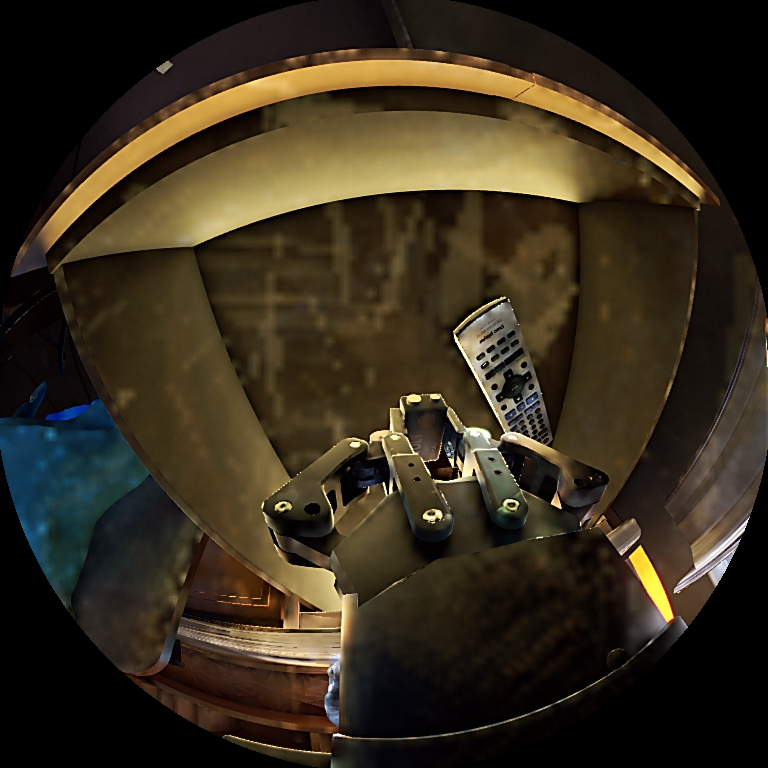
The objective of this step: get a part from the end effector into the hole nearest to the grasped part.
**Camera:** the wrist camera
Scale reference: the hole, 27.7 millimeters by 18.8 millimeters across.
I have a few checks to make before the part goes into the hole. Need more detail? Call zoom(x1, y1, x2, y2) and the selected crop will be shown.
zoom(310, 340, 470, 500)
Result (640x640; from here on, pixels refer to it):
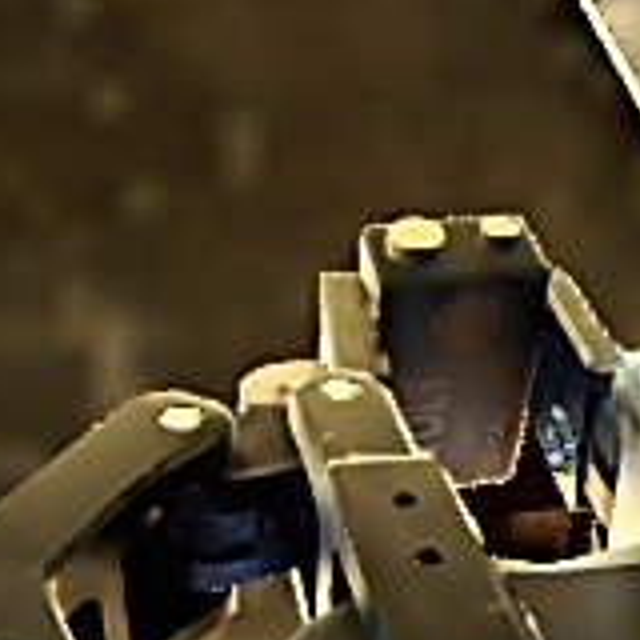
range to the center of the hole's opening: 20.1 cm
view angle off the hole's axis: 43°
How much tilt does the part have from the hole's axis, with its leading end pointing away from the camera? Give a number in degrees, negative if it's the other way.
3
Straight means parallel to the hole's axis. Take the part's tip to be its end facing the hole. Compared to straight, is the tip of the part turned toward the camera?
No
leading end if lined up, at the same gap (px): [536, 479]
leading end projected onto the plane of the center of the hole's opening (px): [419, 530]
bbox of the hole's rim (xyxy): [434, 506, 605, 599]
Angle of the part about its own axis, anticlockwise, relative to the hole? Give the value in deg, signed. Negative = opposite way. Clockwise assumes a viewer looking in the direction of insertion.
1
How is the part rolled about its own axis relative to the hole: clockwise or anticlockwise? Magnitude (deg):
anticlockwise, 1°
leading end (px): [430, 458]
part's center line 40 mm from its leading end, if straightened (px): [457, 266]
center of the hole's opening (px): [518, 551]
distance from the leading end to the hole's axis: 18.8 mm
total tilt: 3°
